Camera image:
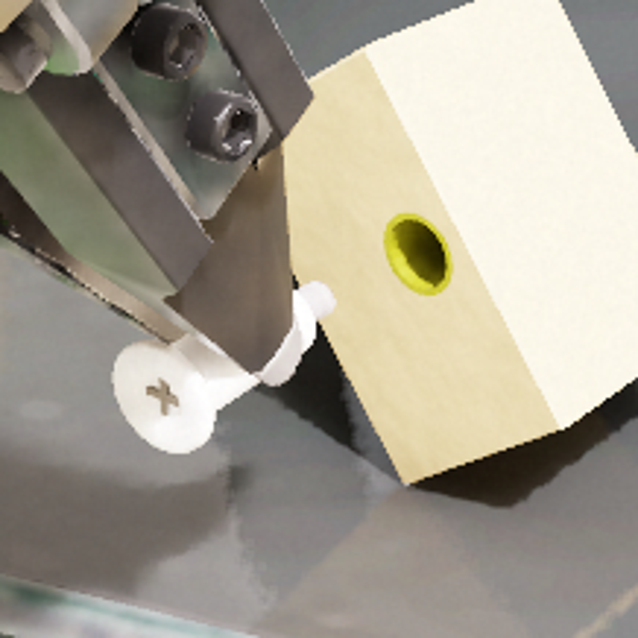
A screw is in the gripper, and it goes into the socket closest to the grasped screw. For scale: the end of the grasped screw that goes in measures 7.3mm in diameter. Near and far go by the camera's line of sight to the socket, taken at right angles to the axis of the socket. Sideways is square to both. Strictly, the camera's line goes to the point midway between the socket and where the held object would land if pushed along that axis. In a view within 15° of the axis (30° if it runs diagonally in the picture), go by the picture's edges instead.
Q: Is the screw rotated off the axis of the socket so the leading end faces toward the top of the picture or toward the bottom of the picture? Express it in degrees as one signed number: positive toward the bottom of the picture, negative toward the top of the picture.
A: -3

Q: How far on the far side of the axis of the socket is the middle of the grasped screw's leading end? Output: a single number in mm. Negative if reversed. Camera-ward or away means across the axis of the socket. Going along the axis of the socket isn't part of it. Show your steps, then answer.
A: Leading end at [322, 296], socket at [417, 254]
Gap along the axis ≈ 16.3 mm
Pushed straight in, it lands at [429, 238]
Its miss has a component of 17.8 px to the near side
Scale that way ≈ 6.38 px/mm
Offset = 17.8 / 6.38 = 2.8 mm
=> -2.8

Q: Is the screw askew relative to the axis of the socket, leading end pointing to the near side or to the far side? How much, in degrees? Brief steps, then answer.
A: If it were straight, the screw would be seen about 51° from end-on
It's seen about 47° from end-on
Its tail end leans 51 - 47 = 4° to the near side, so its leading end points to the far side
=> far side, 4 deg
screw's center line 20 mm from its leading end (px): [184, 384]
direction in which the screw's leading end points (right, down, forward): [0.44, -0.35, 0.83]
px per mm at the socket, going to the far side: 6.3
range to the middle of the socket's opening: 21.5 cm
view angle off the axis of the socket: 48 deg
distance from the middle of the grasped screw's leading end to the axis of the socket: 2.9 mm
